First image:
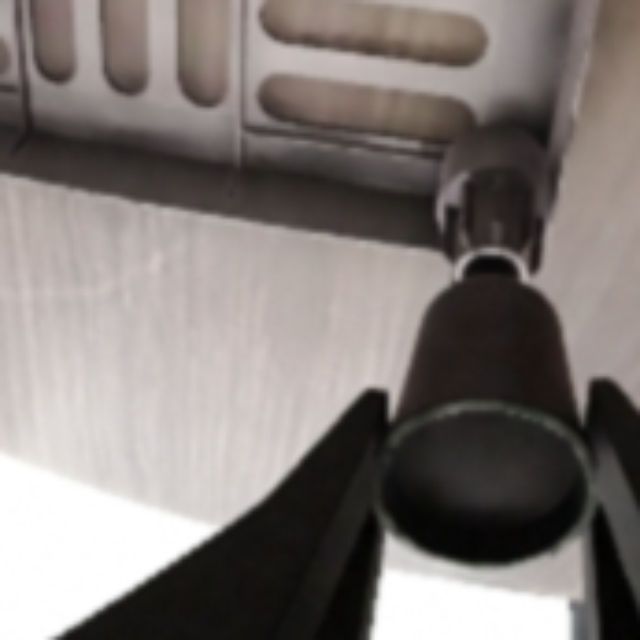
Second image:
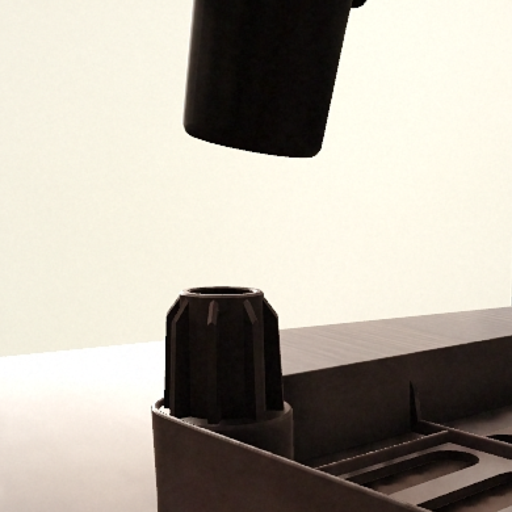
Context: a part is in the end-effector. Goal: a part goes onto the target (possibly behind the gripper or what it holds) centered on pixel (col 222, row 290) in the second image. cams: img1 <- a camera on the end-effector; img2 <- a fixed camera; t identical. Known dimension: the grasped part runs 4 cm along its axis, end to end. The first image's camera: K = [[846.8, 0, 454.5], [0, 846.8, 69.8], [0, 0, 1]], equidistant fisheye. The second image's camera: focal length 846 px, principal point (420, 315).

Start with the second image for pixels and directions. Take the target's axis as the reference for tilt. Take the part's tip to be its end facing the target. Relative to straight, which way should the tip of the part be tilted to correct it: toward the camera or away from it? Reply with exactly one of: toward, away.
toward
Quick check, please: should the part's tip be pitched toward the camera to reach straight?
Yes
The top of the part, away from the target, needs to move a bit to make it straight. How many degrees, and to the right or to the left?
8° to the left
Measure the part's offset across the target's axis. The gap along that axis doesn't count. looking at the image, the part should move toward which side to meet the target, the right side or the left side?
the left side
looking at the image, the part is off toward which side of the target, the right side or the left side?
the right side
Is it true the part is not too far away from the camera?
Yes
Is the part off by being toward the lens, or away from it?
Toward the lens, 6.1 mm.
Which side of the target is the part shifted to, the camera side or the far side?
The camera side, 6.1 mm.
